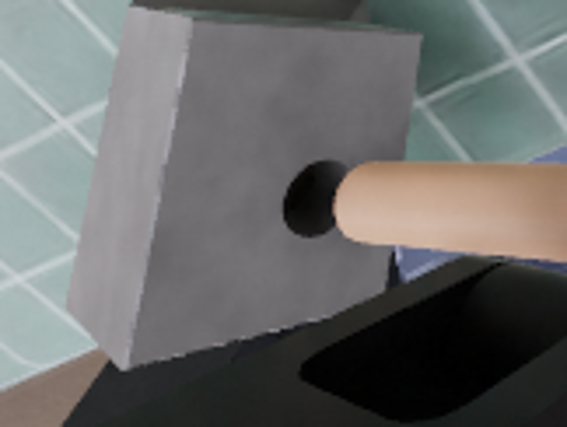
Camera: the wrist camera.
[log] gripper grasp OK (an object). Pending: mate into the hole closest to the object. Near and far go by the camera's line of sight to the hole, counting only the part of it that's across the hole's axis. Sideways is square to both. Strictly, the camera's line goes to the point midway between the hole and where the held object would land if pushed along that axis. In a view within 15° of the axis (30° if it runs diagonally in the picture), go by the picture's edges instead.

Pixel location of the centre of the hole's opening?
(319, 198)
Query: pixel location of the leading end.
(359, 200)
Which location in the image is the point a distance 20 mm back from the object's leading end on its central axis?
(425, 203)
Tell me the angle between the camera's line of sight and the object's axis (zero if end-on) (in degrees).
38 deg
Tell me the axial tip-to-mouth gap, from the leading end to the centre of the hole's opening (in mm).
17.1 mm
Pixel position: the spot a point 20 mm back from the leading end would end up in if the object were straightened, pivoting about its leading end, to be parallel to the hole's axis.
(415, 224)
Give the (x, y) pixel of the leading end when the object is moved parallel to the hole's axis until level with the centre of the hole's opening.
(318, 182)
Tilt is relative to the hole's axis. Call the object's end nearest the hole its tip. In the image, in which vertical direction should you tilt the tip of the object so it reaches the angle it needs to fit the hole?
Up
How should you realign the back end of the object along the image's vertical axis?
Tilt it down
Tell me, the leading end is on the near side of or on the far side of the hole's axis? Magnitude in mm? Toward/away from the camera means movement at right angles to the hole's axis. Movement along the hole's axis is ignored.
Near side, 2.3 mm
